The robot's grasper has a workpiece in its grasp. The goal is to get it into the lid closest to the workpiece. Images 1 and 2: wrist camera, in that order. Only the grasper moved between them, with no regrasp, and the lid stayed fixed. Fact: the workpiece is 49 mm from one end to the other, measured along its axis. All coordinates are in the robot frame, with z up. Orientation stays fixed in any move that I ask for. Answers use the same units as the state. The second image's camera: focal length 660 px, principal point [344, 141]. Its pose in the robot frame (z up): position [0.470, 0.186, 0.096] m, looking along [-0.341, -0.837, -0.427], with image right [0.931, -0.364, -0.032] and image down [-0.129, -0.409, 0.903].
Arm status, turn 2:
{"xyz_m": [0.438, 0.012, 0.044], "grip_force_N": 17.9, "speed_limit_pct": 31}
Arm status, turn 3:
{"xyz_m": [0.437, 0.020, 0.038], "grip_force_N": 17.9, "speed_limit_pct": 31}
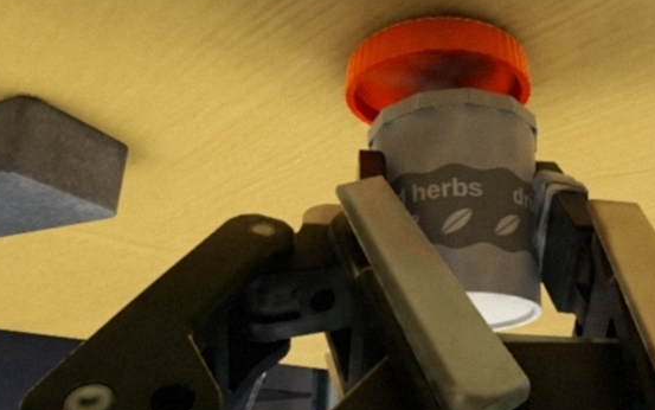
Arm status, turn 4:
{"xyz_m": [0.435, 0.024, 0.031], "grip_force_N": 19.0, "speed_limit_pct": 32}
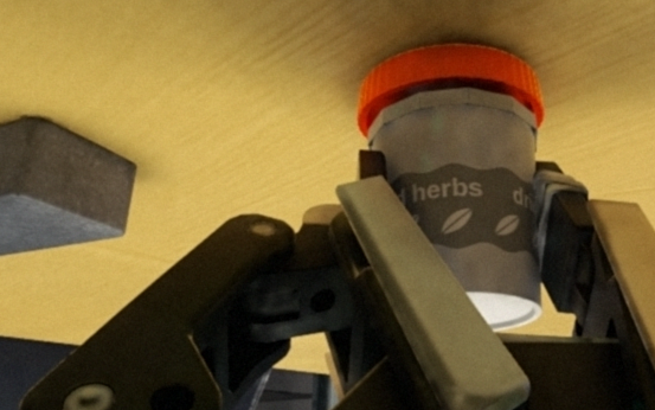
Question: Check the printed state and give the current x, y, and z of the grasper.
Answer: [0.435, 0.024, 0.031]
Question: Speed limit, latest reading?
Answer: 32%
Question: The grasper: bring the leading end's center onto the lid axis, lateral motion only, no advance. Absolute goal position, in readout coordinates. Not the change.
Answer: [0.434, 0.021, 0.031]
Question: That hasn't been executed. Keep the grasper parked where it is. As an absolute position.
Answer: [0.435, 0.024, 0.031]
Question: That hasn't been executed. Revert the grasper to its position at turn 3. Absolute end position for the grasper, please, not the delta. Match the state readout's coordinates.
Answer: [0.437, 0.020, 0.038]
